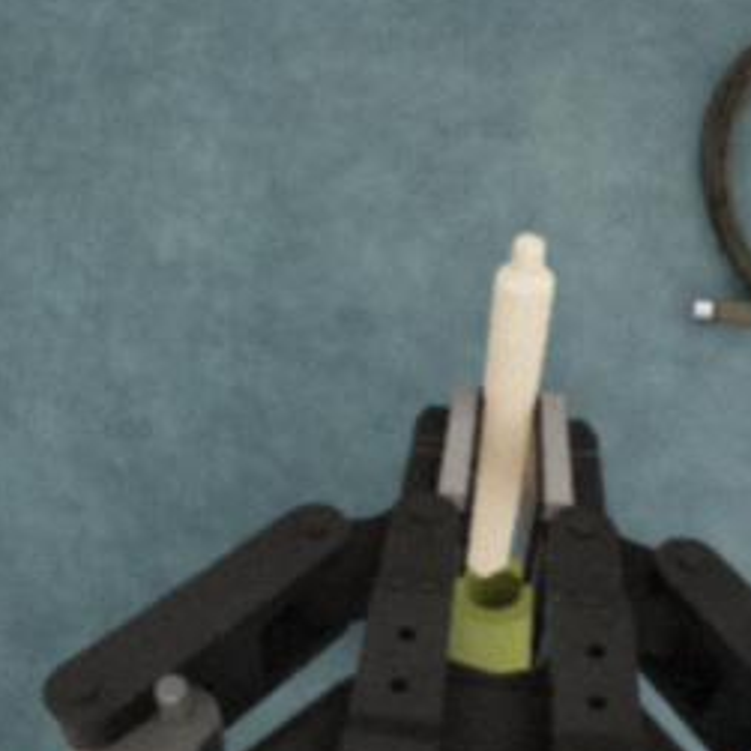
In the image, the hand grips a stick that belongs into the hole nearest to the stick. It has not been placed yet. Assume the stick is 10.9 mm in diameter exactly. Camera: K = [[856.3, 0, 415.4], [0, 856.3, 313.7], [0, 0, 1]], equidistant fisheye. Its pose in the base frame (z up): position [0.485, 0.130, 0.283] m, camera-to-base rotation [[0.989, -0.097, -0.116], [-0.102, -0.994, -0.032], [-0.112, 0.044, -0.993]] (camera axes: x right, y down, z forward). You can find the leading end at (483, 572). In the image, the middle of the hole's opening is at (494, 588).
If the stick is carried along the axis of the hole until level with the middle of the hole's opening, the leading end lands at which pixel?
(482, 597)
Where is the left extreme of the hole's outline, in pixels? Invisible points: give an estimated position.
(465, 587)
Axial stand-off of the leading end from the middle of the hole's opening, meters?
0.010 m
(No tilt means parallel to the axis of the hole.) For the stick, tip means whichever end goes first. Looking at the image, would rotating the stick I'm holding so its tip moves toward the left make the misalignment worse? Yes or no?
Yes
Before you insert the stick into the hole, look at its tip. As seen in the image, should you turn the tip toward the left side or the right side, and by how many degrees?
The right side, 4 degrees
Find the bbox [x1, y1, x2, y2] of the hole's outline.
[465, 567, 523, 610]
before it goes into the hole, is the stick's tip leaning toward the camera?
no
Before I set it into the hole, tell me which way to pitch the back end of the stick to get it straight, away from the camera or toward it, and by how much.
Away from the camera by 7°
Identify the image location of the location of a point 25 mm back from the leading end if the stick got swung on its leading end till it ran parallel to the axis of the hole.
(485, 500)
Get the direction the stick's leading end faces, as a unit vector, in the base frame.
[-0.18, -0.81, -0.55]
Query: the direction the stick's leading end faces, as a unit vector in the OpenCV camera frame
[-0.03, 0.80, 0.60]
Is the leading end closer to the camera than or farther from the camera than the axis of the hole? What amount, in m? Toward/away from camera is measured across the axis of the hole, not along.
0.003 m closer
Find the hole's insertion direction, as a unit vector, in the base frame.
[-0.11, -0.88, -0.45]
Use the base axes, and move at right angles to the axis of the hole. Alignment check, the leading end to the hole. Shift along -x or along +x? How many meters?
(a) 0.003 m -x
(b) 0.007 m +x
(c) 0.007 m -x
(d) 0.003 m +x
d
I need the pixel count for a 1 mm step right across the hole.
3.7
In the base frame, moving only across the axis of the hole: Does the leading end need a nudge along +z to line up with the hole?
no
